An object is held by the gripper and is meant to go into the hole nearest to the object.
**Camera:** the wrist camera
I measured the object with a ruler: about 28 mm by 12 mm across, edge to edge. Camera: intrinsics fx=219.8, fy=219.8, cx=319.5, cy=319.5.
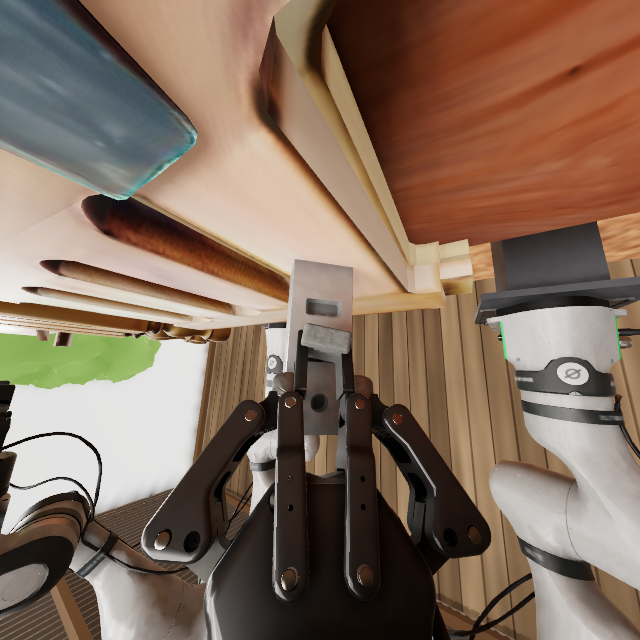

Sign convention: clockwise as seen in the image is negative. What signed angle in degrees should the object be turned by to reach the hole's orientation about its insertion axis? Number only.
10
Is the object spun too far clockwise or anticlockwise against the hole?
clockwise
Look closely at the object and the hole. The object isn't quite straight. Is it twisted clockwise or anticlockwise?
clockwise
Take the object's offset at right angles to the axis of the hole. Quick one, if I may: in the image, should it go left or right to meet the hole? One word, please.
right
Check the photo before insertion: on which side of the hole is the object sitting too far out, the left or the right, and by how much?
The left, 2.6 mm
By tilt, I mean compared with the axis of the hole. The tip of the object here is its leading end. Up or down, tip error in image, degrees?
Down 8°
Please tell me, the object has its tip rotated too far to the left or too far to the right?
Too far to the right.
